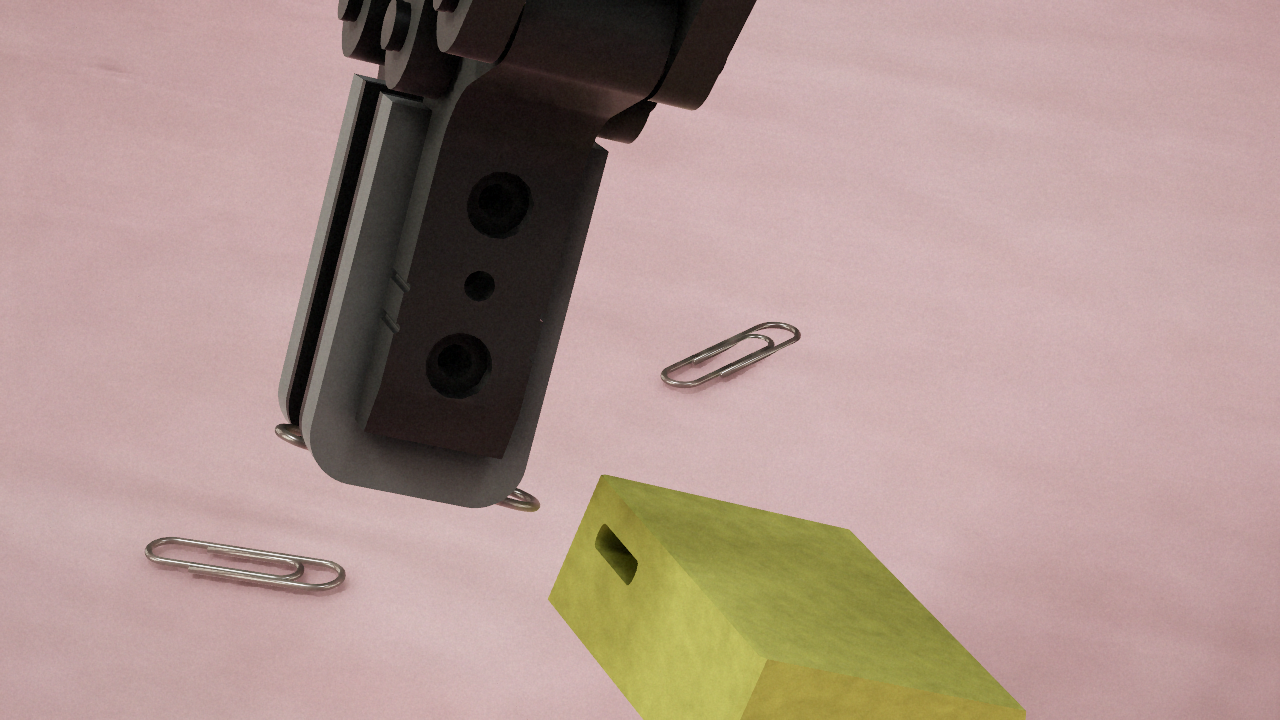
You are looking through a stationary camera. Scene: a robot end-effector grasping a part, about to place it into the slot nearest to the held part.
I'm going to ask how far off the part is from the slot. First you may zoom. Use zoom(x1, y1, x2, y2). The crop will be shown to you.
zoom(490, 380, 720, 610)
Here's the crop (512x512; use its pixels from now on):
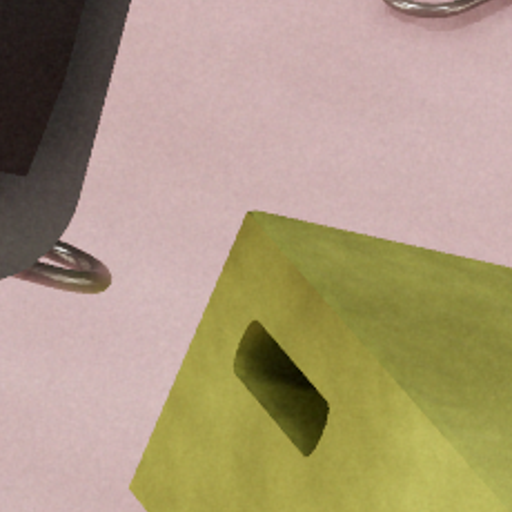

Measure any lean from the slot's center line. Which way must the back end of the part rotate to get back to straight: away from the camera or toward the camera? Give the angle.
Toward the camera, 13°

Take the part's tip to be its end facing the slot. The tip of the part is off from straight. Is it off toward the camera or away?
toward

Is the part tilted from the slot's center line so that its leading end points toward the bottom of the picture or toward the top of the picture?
Down

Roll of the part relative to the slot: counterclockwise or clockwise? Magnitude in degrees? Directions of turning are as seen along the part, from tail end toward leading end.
9° counterclockwise

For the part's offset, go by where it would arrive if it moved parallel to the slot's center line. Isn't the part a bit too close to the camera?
No

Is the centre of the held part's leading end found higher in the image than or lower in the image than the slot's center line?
Higher

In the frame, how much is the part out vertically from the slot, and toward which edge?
3 mm, toward the top edge
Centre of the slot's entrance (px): (280, 387)
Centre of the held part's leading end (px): (109, 277)
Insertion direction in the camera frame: [0.84, 0.21, 0.51]
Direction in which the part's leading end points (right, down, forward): [0.91, 0.27, 0.30]
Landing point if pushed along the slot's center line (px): (281, 315)
